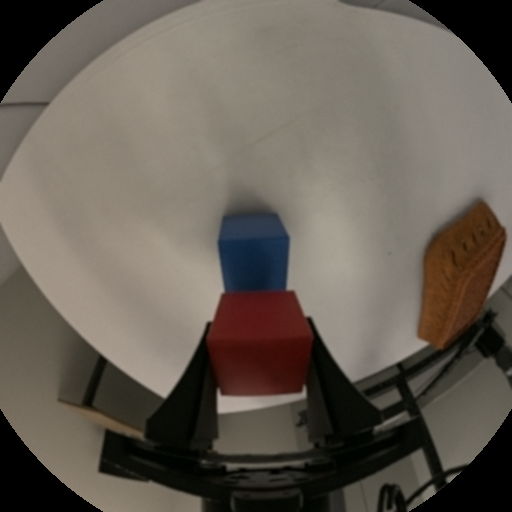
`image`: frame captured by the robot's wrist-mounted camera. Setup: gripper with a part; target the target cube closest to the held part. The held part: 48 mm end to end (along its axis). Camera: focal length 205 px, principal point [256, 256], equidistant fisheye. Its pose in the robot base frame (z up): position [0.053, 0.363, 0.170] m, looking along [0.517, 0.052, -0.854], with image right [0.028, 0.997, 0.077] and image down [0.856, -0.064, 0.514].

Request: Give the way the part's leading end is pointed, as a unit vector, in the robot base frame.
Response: [0.25, 0.06, -0.97]
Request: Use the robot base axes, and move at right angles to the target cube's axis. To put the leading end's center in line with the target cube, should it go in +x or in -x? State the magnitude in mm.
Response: -x, 25.7 mm
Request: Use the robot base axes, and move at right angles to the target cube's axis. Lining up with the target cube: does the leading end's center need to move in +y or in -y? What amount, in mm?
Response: -y, 0.1 mm
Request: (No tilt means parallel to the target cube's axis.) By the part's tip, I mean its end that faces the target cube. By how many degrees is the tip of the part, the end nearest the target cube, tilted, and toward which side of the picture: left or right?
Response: 2° to the right
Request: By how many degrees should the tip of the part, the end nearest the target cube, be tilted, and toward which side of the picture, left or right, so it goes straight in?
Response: 2° to the left
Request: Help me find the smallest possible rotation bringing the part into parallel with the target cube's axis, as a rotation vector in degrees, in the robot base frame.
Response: [-3, 14, 0]
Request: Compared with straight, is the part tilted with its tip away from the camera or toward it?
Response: It's tilted with its tip away from the camera.
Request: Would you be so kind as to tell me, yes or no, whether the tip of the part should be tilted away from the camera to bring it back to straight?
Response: No
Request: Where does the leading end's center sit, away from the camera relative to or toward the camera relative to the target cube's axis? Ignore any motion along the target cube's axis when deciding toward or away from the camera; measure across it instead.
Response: Away
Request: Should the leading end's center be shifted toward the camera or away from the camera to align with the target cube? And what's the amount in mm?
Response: Toward, 25.6 mm
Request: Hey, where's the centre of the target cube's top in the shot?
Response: [255, 269]
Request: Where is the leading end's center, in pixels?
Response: [259, 320]
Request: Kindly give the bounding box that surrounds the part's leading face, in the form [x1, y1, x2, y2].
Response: [221, 289, 295, 345]
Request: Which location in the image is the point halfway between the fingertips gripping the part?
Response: [259, 327]
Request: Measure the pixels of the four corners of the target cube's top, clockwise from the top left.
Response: [216, 241], [290, 236], [287, 292], [224, 297]
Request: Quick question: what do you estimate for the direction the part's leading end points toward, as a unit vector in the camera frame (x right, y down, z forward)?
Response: [-0.01, -0.29, 0.96]
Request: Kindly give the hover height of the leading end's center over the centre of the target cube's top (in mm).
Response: 24.9 mm
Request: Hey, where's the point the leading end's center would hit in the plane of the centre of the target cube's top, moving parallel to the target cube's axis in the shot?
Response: [256, 296]
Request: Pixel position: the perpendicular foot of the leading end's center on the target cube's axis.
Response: [258, 292]
